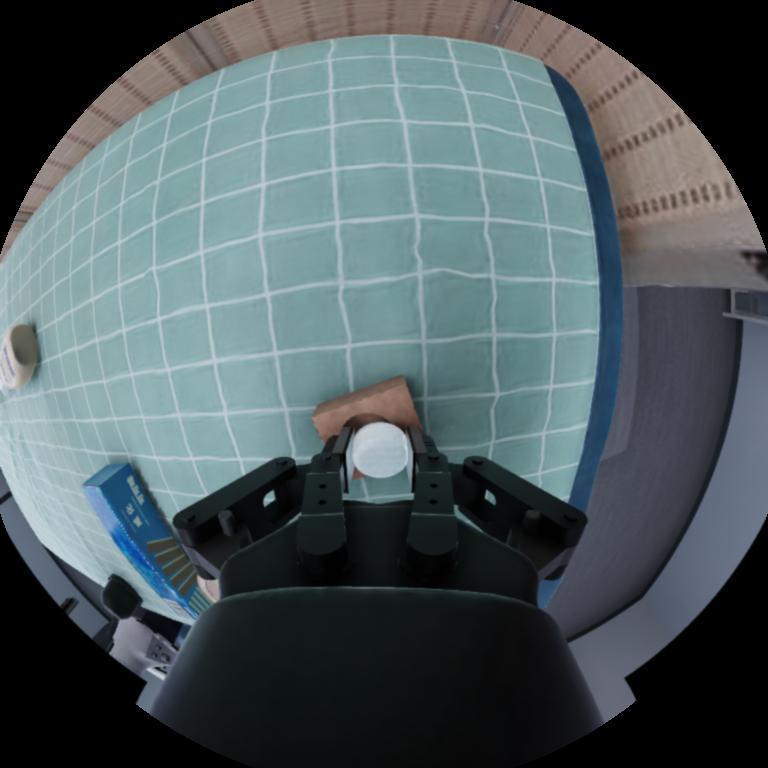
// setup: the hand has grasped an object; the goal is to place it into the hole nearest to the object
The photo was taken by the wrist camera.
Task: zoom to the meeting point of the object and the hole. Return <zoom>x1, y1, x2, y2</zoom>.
<zoom>310, 370, 460, 520</zoom>
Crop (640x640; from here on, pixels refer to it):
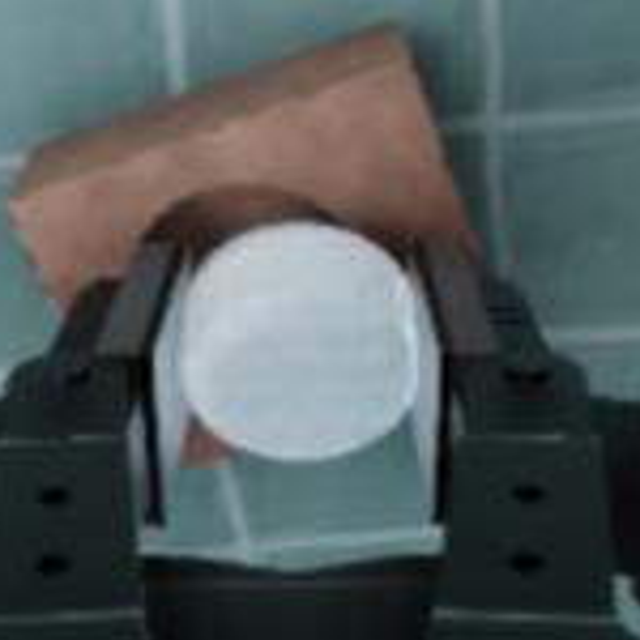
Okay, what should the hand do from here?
Tilt the object's tail end 13° closer to the camera, pivoting on its leading end. Shift the object 7.1 mm left. Then guide it straight in.
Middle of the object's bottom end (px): [298, 312]
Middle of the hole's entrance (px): [246, 292]
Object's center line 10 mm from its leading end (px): [299, 363]
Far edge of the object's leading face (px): [298, 393]
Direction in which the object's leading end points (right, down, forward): [-0.02, -0.48, 0.88]
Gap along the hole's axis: 6.2 mm
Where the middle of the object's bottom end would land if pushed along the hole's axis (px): [297, 291]
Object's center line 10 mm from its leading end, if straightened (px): [300, 349]
